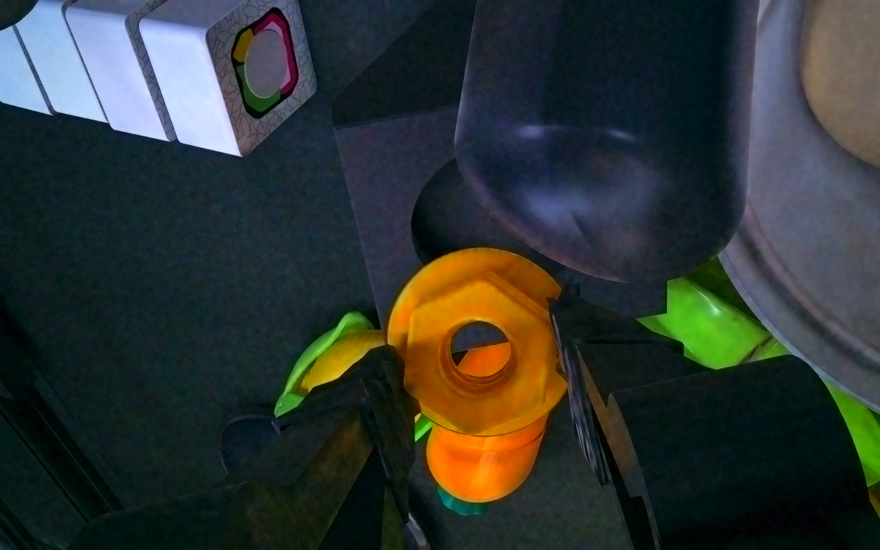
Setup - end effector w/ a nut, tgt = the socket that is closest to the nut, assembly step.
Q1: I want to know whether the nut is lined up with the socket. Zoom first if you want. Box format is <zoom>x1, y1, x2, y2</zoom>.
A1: <zoom>310, 20, 840, 550</zoom>
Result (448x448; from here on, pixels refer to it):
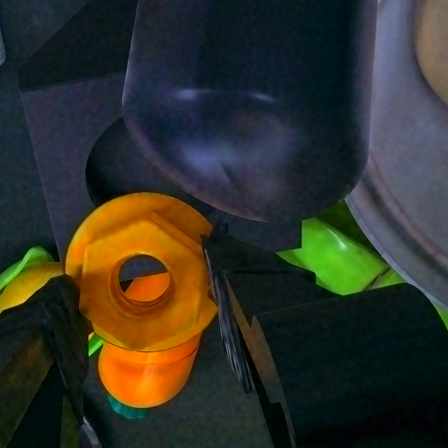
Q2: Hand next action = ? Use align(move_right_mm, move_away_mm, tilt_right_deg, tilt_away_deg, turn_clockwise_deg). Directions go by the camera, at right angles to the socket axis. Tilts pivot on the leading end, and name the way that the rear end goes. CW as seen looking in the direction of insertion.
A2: align(9.3, -5.1, 5, 31, 0)
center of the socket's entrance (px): (162, 171)
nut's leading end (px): (145, 272)
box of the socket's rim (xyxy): [85, 103, 238, 232]
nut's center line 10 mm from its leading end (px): (142, 283)
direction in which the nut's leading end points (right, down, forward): [0.11, -0.14, 0.98]
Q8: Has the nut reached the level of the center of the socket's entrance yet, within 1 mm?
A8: no
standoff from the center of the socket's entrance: 27.3 mm
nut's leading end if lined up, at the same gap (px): (183, 244)
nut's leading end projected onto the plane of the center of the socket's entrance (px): (128, 198)
